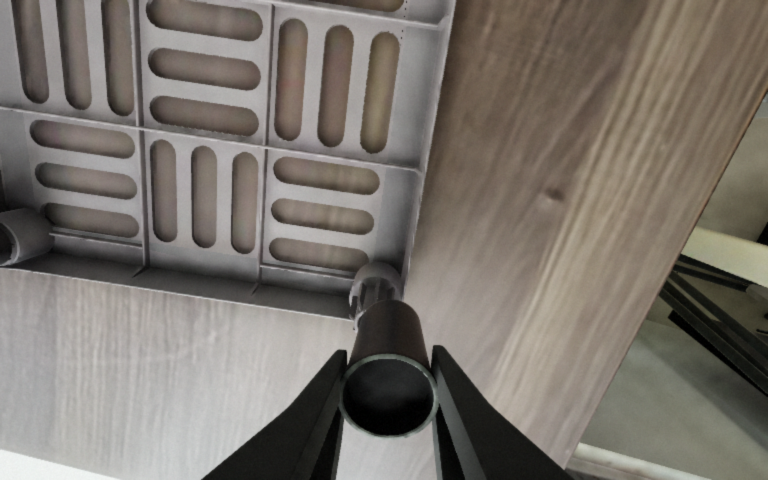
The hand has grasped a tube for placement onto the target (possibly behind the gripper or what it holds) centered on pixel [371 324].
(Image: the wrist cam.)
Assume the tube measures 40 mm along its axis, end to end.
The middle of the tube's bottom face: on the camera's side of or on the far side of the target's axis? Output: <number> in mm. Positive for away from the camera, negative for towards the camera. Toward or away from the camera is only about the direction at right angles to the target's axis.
-3.4
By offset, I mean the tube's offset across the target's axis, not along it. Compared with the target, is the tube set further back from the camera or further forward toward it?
Further forward
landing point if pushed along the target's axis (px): (390, 318)
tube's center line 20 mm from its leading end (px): (389, 355)
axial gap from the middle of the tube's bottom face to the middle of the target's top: 4.8 mm
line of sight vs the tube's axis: 29.0 degrees
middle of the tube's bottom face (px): (390, 325)
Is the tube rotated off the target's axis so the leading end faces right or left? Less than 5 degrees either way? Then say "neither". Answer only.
neither
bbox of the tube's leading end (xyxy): [360, 297, 420, 351]
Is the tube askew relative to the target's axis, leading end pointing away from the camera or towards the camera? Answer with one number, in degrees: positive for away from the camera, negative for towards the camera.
+0.4
